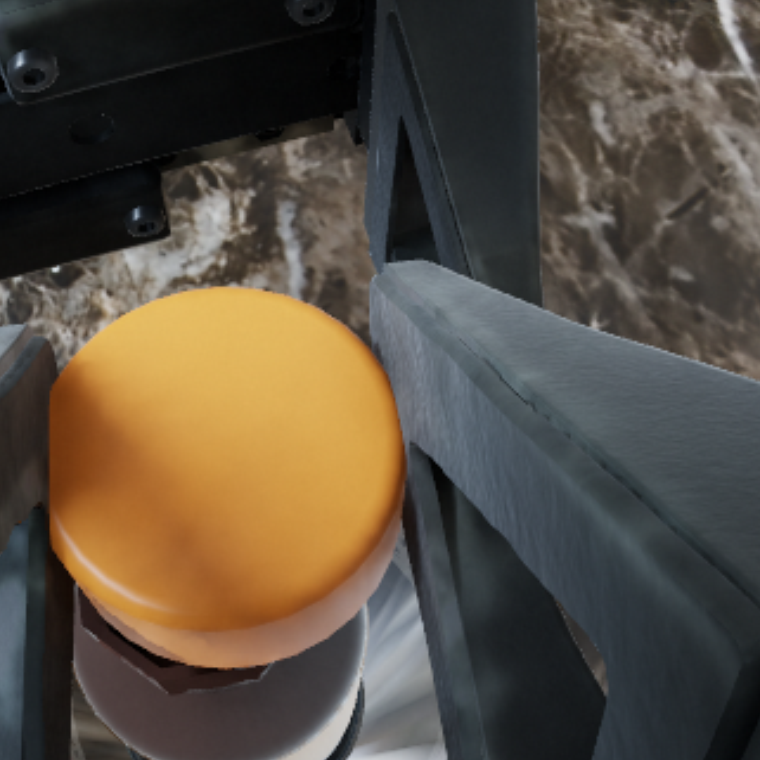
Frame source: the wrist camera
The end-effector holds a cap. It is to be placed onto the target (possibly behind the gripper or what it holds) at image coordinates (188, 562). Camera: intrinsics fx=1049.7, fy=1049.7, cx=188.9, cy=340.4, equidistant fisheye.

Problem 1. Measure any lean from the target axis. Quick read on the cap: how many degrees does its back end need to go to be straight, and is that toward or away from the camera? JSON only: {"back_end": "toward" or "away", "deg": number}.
{"back_end": "toward", "deg": 4}

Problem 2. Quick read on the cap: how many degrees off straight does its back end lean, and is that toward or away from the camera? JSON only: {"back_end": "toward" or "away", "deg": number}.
{"back_end": "away", "deg": 4}

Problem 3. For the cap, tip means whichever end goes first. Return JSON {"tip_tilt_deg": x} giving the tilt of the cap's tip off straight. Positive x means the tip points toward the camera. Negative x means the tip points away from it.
{"tip_tilt_deg": 4}

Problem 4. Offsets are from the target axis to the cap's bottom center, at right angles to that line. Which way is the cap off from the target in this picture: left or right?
right
